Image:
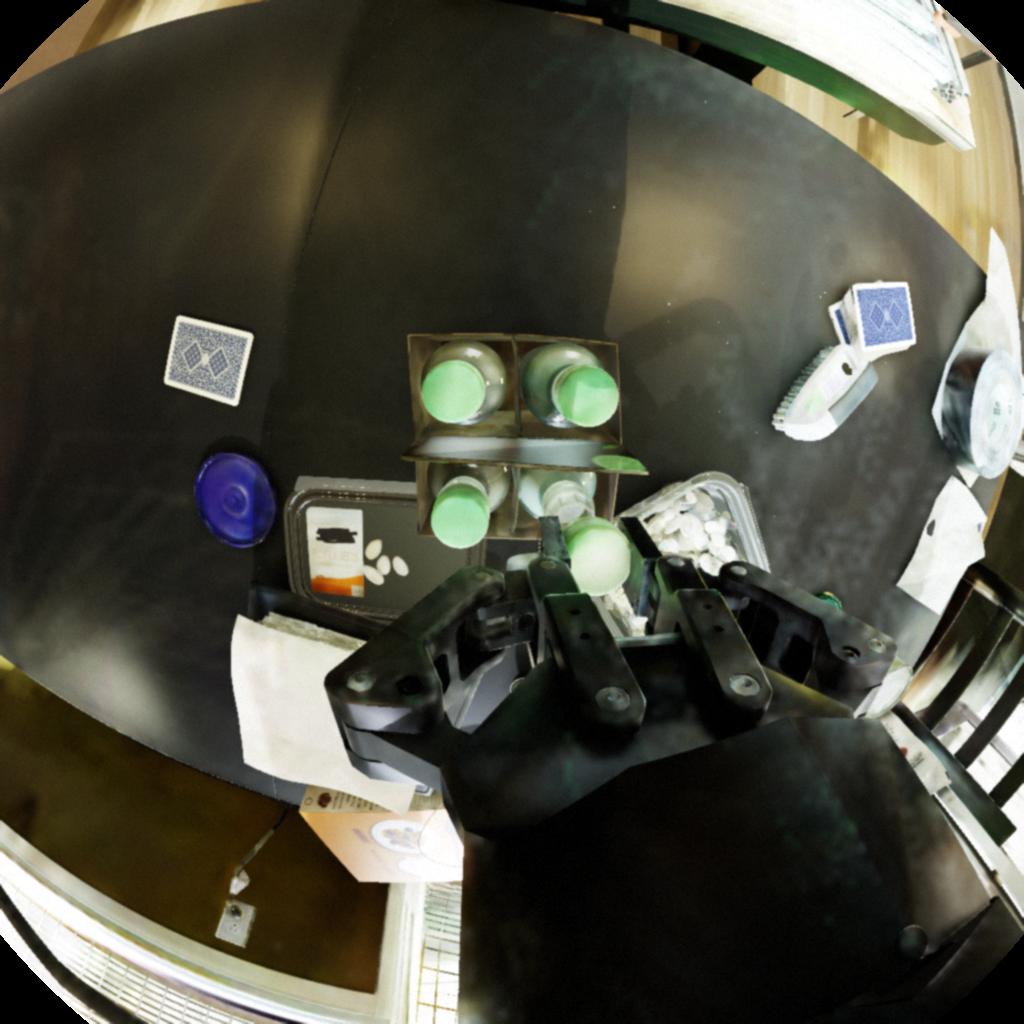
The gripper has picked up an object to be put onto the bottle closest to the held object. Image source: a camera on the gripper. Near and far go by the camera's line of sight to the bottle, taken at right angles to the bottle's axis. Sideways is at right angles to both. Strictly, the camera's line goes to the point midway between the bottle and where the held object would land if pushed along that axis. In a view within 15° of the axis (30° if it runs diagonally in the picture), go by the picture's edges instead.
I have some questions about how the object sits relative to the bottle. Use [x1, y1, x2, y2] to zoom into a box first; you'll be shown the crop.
[510, 460, 660, 610]
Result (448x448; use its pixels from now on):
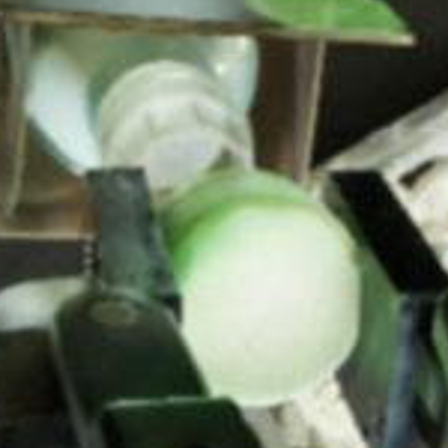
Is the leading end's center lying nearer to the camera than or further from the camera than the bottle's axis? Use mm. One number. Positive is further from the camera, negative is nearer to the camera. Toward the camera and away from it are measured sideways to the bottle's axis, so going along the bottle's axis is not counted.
-3
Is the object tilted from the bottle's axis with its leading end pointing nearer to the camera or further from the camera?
Further
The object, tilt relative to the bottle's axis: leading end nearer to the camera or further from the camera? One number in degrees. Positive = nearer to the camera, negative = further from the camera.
-10
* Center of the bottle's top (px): [193, 191]
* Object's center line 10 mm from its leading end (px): [249, 287]
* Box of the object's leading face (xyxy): [134, 167, 331, 363]
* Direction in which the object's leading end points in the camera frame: [-0.02, -0.15, 0.99]
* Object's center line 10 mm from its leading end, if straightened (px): [250, 301]
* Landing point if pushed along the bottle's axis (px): [190, 171]
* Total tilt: 11°
